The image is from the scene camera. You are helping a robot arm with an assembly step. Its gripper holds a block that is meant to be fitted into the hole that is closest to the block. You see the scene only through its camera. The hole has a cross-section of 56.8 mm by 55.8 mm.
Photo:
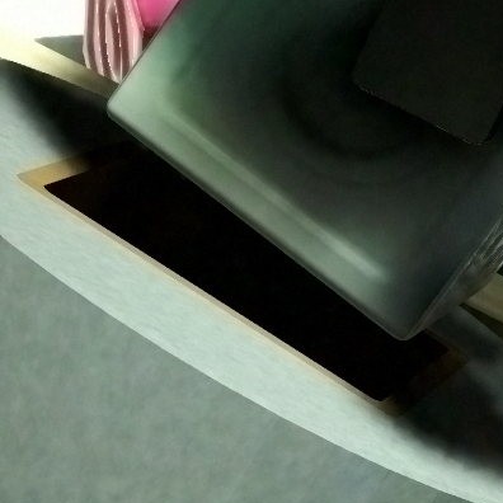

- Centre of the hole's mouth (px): [254, 271]
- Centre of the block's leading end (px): [298, 206]
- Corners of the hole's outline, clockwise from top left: [40, 186], [141, 152], [450, 349], [379, 403]
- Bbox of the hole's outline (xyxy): [40, 152, 450, 403]
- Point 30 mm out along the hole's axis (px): [357, 98]
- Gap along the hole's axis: 11.8 mm
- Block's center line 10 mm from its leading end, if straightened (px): [332, 148]
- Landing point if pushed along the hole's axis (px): [257, 273]

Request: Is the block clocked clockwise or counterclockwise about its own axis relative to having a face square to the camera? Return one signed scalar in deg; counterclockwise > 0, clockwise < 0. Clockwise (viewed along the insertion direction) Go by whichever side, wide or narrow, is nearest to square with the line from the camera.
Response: -8

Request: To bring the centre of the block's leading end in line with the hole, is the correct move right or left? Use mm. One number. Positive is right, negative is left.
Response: -0.6

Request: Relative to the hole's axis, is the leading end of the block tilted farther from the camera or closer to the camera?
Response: Farther

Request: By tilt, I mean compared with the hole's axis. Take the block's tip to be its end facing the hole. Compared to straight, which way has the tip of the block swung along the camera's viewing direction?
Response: Away from the camera

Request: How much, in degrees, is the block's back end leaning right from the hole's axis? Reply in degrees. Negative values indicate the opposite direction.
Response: +5

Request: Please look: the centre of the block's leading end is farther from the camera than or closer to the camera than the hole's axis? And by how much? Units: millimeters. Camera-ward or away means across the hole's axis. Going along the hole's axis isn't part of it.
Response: 0.3 mm closer

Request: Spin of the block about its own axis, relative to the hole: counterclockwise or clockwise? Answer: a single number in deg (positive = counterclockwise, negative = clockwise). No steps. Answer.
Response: -1
